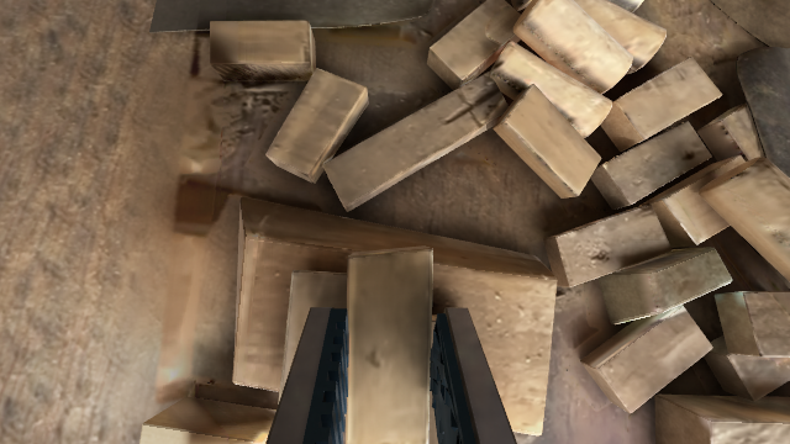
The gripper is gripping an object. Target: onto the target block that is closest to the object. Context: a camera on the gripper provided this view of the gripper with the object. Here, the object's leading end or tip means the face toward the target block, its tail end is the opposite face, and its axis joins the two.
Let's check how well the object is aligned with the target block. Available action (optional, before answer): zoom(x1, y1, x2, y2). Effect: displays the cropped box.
zoom(160, 84, 520, 444)
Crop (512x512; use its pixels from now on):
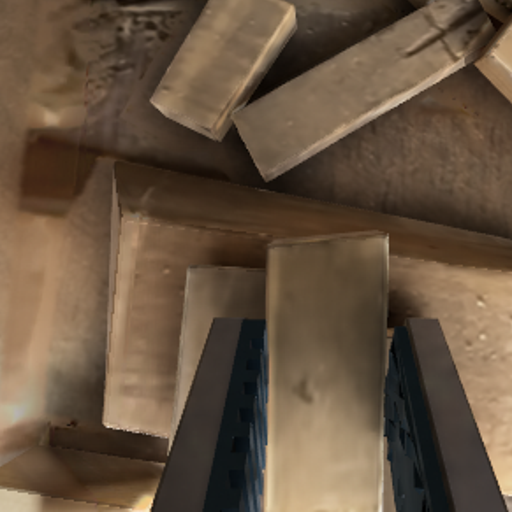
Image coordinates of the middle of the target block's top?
(230, 365)
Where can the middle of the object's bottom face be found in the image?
(324, 353)
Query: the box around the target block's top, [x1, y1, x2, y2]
[163, 263, 292, 476]
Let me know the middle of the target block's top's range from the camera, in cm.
10.4 cm
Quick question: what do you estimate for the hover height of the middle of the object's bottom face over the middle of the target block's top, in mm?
6 mm
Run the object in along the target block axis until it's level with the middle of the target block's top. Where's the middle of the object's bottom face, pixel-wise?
(324, 348)
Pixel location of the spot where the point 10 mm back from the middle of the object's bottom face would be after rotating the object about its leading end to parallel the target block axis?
(324, 363)
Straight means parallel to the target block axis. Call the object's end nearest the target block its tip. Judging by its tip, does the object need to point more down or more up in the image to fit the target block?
down
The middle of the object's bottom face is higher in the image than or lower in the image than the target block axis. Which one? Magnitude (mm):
Higher, 4 mm
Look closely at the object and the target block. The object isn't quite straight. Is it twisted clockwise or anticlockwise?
anticlockwise
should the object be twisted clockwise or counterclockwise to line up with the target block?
clockwise
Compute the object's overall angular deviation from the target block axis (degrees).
9 degrees
